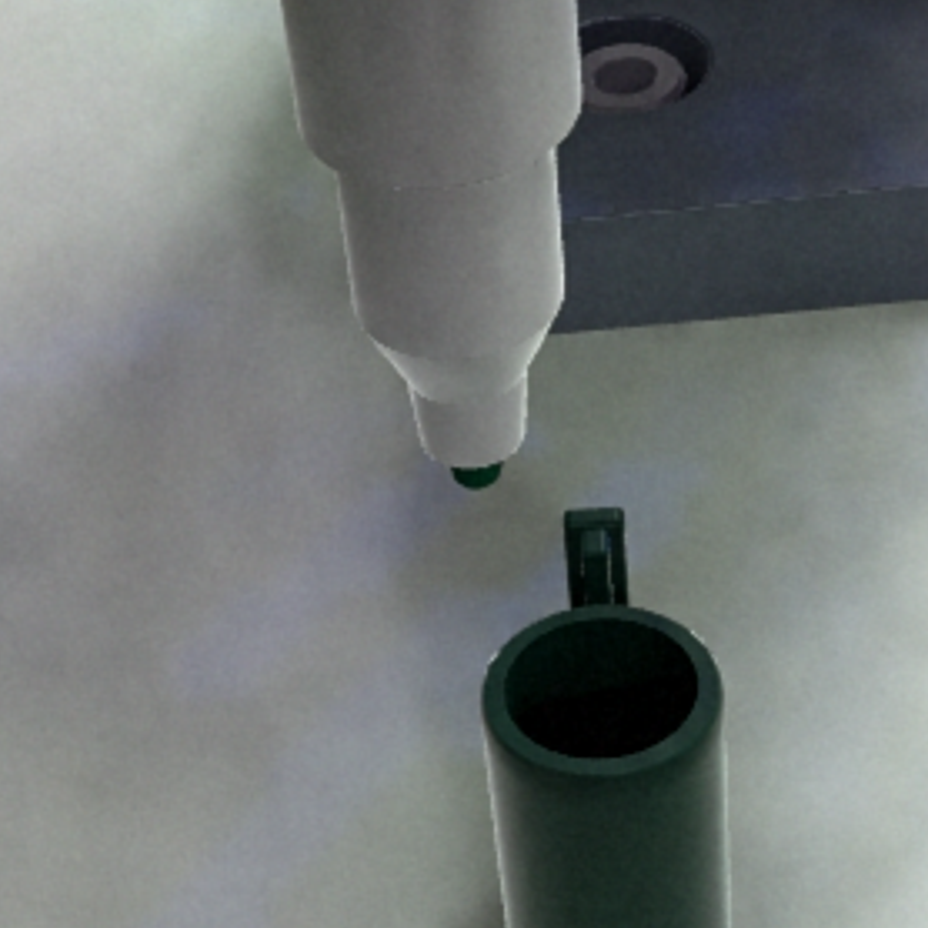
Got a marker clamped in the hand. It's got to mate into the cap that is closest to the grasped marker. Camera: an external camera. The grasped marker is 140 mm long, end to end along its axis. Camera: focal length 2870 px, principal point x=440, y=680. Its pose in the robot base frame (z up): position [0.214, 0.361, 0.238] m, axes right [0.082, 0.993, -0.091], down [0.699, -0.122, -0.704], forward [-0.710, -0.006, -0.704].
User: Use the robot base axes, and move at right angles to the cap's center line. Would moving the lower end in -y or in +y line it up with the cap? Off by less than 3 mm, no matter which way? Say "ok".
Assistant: +y
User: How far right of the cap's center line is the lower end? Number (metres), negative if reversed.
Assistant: -0.0072
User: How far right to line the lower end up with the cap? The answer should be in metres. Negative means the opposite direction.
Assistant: 0.0072
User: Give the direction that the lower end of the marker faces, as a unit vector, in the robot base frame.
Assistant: [0.01, -0.01, -1.00]
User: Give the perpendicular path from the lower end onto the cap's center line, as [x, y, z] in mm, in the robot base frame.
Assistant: [4.9, 7.0, 0.0]
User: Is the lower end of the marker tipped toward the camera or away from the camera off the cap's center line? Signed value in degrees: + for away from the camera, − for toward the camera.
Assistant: -0.8
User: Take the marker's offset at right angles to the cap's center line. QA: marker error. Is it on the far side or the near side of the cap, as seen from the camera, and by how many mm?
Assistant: Far side, 4.5 mm
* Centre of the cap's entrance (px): x=600, y=688
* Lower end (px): x=477, y=482
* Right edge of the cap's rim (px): x=698, y=679
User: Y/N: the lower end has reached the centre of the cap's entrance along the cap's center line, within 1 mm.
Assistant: No
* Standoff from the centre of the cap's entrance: 0.0165 m
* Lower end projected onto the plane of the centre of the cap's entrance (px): x=496, y=652
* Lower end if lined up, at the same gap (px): x=588, y=516
